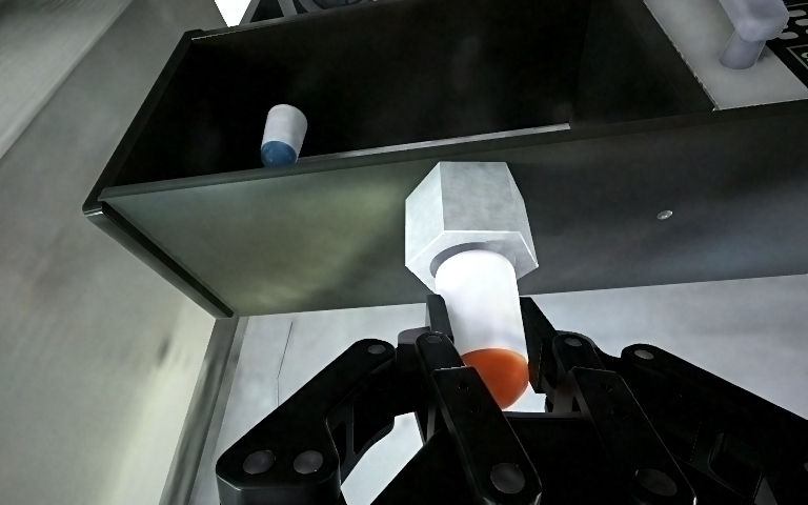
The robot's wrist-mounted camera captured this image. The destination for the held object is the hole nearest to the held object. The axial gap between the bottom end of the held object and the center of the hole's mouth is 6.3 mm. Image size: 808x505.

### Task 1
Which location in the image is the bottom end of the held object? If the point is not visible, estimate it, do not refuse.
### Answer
[473, 272]
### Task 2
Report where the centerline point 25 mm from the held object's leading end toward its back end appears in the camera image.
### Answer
[480, 320]
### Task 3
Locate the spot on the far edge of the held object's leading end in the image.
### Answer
[476, 294]
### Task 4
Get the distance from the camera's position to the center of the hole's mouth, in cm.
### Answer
18.9 cm
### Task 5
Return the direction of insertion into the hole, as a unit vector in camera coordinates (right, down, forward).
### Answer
[0.00, -0.83, 0.56]
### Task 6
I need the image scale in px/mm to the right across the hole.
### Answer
2.2
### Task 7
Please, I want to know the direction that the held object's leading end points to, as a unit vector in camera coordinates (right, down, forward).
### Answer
[0.00, -0.74, 0.68]
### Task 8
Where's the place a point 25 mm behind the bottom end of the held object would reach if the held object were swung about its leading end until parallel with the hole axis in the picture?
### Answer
[479, 324]
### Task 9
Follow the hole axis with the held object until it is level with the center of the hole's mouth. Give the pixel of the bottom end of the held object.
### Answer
[472, 261]
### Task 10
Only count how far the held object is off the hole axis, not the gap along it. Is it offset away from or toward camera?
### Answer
Toward
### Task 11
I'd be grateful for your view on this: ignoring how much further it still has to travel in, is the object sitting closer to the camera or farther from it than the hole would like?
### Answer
closer
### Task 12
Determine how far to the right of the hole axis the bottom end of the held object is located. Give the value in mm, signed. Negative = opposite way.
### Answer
0.4
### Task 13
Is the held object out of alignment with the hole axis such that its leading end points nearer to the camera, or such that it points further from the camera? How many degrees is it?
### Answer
further, 8.0°
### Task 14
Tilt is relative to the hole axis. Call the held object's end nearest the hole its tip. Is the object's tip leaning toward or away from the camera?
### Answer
It's leaning away from the camera.
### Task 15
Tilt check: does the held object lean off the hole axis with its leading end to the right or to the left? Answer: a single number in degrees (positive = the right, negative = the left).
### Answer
-1.6
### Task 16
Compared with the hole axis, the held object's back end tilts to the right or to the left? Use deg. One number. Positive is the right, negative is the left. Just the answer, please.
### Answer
1.6
